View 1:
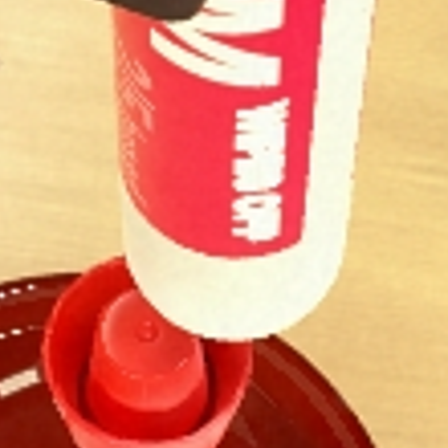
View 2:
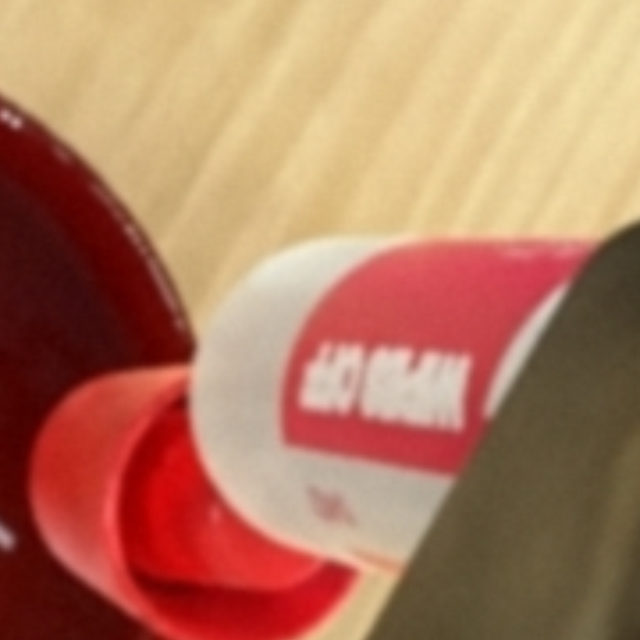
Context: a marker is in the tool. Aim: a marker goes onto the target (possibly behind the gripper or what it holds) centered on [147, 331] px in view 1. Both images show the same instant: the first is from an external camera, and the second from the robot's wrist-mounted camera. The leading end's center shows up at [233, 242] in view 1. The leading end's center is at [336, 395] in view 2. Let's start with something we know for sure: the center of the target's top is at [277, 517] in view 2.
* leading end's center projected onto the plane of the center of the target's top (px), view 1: [226, 287]
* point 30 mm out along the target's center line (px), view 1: [151, 213]

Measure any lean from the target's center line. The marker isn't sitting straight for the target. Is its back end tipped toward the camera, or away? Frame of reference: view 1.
Away

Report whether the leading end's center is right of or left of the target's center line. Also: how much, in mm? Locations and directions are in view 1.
6.6 mm right

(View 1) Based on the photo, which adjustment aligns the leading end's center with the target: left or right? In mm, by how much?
6.6 mm left

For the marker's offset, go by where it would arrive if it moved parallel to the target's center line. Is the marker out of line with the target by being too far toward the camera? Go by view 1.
No
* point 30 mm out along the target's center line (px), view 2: [490, 561]
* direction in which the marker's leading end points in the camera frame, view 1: [0.09, 0.39, 0.92]

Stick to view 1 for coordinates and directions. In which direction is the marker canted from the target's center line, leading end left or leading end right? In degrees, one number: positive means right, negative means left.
2

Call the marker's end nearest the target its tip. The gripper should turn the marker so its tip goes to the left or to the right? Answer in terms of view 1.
So the tip goes to the left.
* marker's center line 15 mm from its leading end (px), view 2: [427, 407]
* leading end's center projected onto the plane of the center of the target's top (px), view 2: [259, 388]
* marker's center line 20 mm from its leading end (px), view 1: [237, 136]

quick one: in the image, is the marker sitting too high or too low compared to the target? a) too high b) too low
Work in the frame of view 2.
a

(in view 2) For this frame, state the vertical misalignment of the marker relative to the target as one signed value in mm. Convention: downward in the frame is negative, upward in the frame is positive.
+7.7 mm
